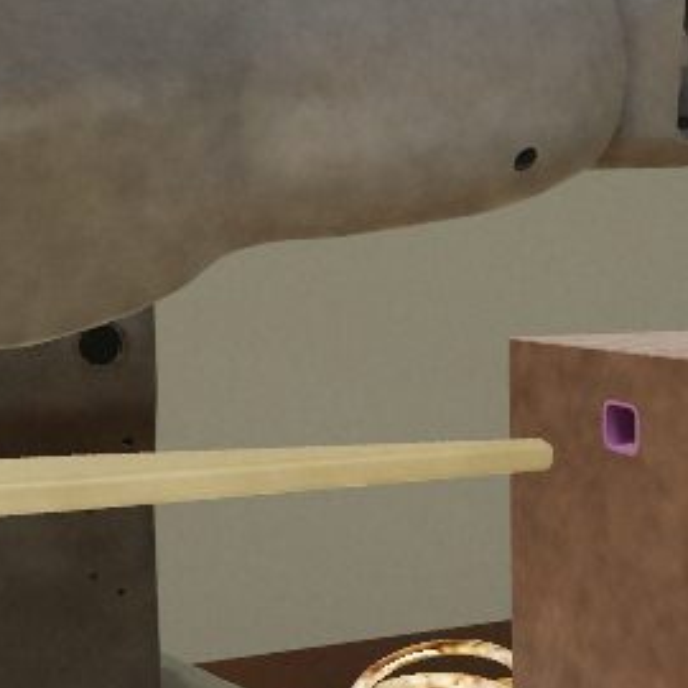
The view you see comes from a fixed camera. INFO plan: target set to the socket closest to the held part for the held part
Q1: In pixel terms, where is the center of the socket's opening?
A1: (620, 427)

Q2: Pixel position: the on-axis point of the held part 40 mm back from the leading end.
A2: (98, 480)

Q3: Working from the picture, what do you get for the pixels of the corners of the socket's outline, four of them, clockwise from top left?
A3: (605, 402), (635, 409), (635, 452), (605, 444)

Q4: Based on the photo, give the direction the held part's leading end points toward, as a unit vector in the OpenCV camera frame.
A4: [0.92, -0.03, 0.39]

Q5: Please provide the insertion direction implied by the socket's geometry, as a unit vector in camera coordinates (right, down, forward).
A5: [0.92, -0.05, 0.39]

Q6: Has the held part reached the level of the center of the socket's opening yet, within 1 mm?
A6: No

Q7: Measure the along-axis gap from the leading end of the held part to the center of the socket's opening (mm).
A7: 6 mm

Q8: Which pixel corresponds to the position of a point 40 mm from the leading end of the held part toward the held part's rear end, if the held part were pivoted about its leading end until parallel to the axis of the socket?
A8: (99, 491)

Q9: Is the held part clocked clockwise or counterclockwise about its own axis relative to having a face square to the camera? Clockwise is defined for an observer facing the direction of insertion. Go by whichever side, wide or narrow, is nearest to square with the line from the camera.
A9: Clockwise

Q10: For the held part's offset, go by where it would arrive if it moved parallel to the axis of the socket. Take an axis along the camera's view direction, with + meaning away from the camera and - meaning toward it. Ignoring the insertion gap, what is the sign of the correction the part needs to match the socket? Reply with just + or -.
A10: -

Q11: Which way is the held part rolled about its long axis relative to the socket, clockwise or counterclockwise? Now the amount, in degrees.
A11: Clockwise, 7°

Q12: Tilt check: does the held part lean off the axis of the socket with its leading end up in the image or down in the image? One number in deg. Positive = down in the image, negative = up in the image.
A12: 1

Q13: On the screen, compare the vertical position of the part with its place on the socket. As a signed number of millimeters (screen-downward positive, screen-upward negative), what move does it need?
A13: -2 mm

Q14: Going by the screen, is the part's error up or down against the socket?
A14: The error is down on the screen.
